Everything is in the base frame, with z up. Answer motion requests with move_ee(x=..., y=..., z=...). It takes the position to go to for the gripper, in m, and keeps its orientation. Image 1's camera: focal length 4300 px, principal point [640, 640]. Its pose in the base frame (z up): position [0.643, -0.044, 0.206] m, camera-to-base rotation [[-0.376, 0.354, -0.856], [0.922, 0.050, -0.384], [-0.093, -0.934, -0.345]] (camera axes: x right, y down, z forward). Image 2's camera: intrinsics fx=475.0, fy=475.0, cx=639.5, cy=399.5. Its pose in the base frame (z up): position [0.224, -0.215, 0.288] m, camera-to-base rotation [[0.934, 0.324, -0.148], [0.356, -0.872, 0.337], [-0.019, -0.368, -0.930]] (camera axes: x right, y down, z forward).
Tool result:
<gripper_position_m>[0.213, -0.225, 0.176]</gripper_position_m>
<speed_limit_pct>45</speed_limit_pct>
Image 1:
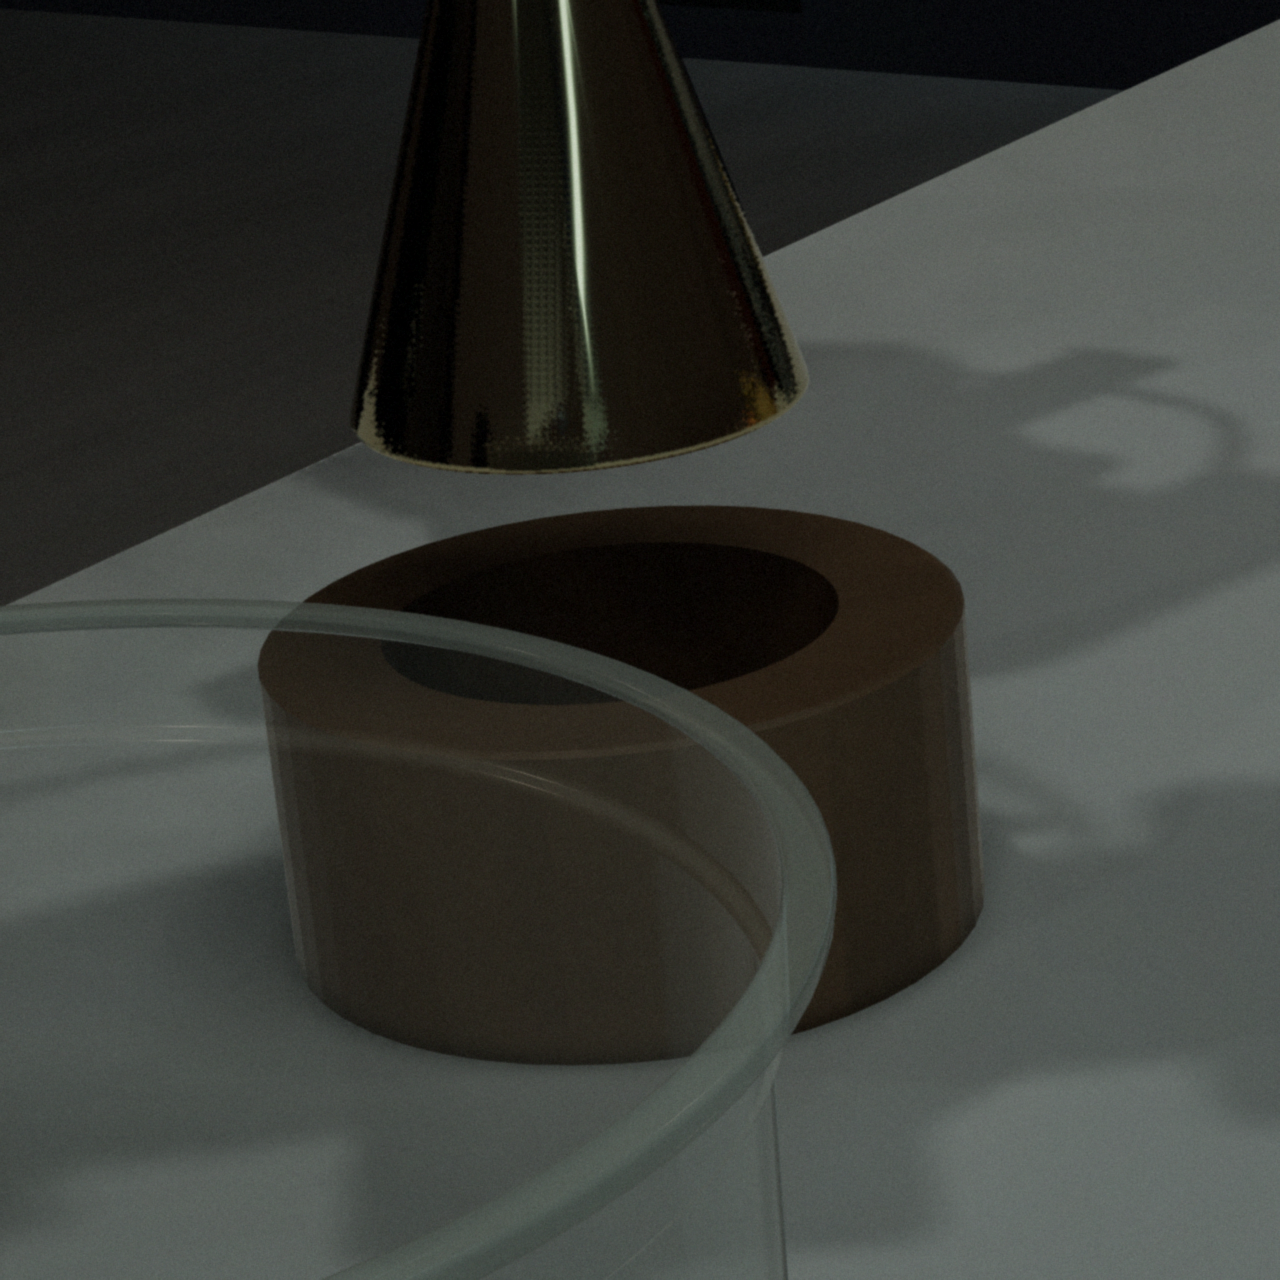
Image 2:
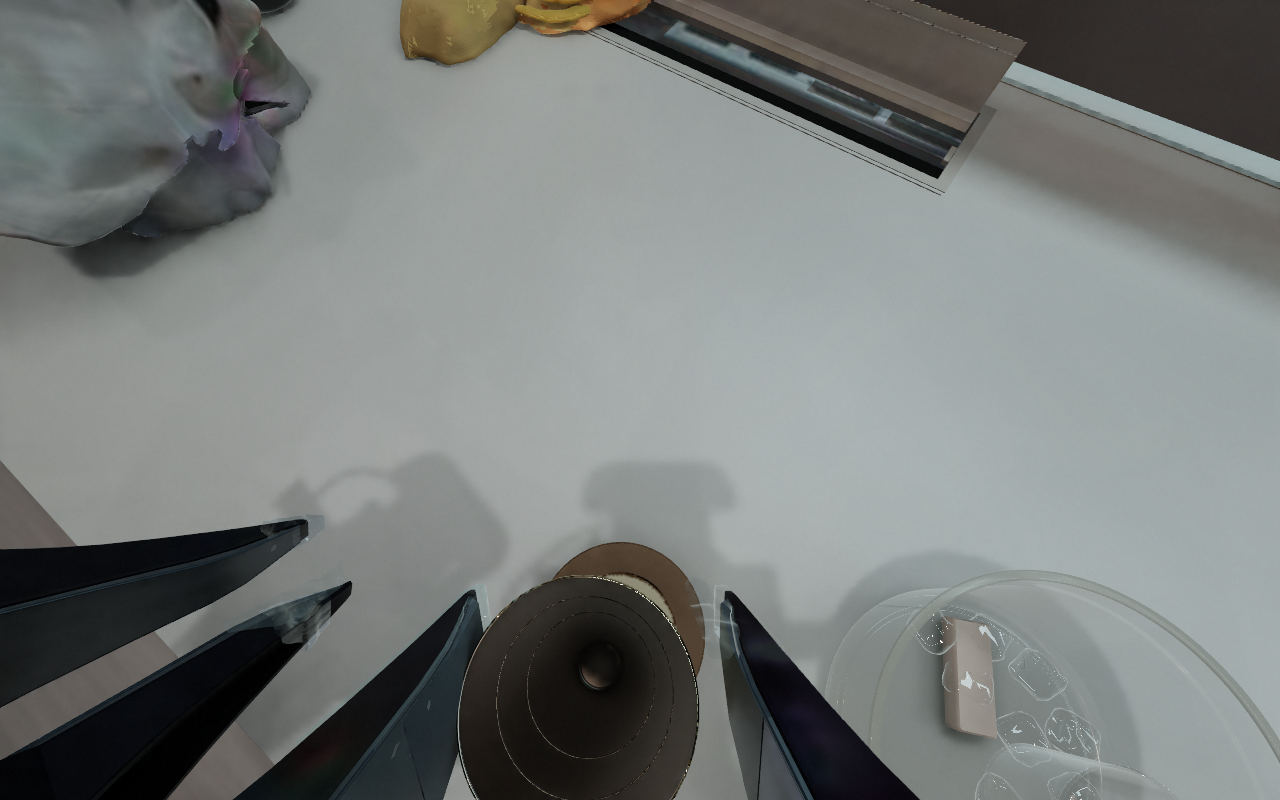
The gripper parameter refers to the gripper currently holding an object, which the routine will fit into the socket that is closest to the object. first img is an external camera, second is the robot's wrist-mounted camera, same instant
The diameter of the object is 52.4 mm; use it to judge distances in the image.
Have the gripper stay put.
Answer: move_ee(x=0.213, y=-0.225, z=0.176)
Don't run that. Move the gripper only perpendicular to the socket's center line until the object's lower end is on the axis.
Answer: move_ee(x=0.212, y=-0.224, z=0.176)
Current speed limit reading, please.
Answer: 45%
